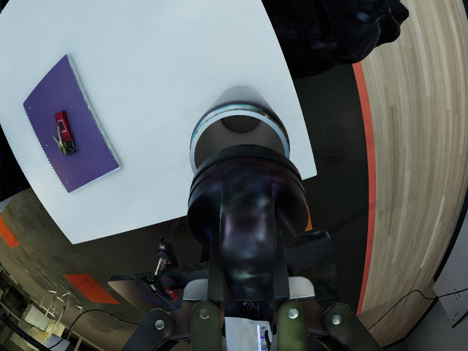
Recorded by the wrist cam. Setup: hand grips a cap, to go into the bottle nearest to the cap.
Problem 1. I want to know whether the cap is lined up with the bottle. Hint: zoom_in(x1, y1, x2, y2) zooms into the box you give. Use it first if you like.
zoom_in(110, 60, 370, 320)
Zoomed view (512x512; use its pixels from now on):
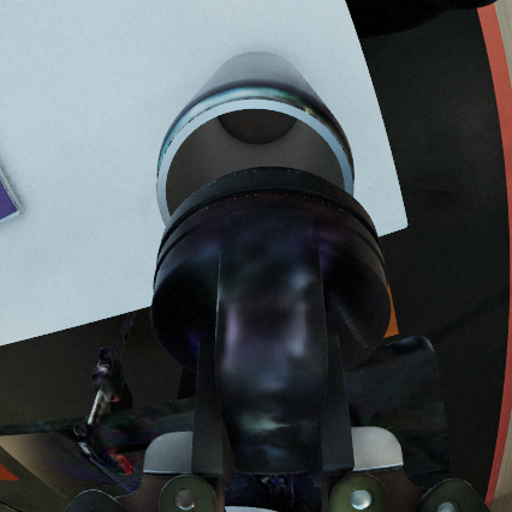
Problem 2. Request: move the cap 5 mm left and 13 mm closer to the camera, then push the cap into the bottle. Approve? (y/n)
No. Swing the cap's rear end 11.5° closer to the camera, pivoting on its leading end. Then make that move, and push it straight in.
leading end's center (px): (269, 248)
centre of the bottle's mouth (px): (255, 197)
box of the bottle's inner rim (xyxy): [165, 108, 344, 272]
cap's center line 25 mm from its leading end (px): (270, 300)
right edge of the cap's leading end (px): (363, 247)
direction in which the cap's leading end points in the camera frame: [0.03, -0.63, 0.78]
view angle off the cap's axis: 41.9°
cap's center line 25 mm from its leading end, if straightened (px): (271, 288)
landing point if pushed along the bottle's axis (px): (268, 226)
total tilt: 11.5°
